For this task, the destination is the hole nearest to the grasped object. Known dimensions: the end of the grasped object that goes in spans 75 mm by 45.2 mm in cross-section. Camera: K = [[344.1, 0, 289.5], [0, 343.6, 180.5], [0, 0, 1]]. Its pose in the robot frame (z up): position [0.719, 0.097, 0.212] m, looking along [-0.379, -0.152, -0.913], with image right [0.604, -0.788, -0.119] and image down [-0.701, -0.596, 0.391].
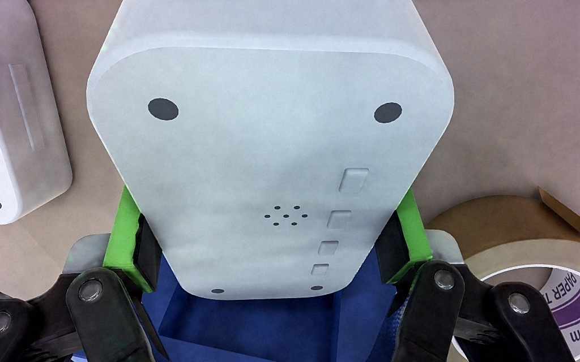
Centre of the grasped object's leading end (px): [266, 255]
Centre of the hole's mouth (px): [258, 299]
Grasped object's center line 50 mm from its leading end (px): [268, 204]
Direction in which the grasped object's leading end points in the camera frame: [-0.07, 0.59, 0.81]
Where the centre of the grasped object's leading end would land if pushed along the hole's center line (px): [266, 260]

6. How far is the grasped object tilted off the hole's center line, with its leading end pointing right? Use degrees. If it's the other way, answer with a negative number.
1

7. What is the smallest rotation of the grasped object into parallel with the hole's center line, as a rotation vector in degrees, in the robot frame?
[-3, 5, 0]

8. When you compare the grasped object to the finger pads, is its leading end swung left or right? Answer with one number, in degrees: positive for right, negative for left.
0

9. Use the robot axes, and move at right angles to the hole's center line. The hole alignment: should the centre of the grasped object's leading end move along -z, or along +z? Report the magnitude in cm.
+z, 1.9 cm

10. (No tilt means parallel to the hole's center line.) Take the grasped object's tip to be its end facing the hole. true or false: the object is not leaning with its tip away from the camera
false

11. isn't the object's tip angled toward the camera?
no

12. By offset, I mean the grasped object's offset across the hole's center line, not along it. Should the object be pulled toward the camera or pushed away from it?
pulled

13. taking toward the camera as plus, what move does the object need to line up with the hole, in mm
+21 mm

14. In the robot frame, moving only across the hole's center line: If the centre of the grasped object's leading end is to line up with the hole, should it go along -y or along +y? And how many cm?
-y, 0.5 cm

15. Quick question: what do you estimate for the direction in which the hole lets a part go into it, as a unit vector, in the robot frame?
[-0.80, -0.43, -0.41]

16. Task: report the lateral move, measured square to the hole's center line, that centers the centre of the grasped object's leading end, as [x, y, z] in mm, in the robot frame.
[-7.3, -4.8, 19.3]

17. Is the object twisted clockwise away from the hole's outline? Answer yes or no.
No

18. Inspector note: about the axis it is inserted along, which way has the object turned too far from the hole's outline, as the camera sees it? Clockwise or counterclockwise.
counterclockwise
